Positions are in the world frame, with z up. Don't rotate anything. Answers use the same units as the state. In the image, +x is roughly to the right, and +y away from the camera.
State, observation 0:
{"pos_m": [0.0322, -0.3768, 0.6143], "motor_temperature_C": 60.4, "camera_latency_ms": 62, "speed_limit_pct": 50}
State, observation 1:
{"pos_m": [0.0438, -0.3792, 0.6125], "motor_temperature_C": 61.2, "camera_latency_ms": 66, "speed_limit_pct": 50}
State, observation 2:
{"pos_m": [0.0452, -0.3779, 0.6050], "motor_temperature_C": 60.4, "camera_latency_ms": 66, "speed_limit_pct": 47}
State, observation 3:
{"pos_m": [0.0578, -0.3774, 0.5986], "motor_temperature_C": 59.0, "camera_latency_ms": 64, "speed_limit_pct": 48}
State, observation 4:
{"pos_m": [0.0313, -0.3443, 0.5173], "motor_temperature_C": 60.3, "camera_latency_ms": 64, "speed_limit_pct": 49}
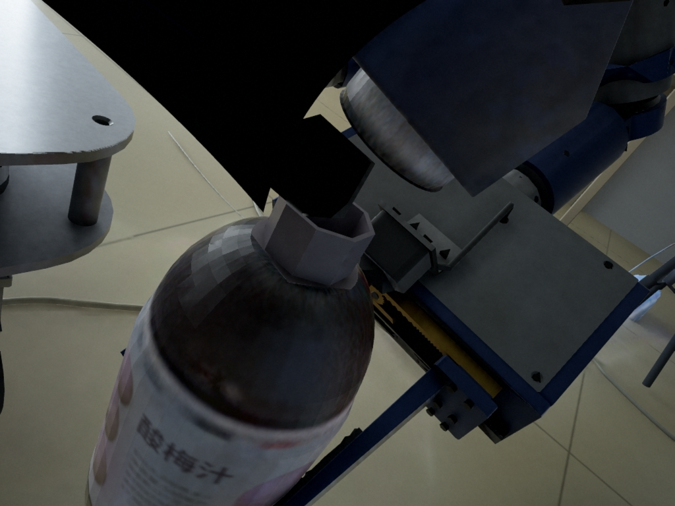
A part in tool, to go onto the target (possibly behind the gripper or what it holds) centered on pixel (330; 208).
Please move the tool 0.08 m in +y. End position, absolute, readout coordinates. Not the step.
[0.0313, -0.2643, 0.5173]
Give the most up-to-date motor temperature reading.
60.3 C
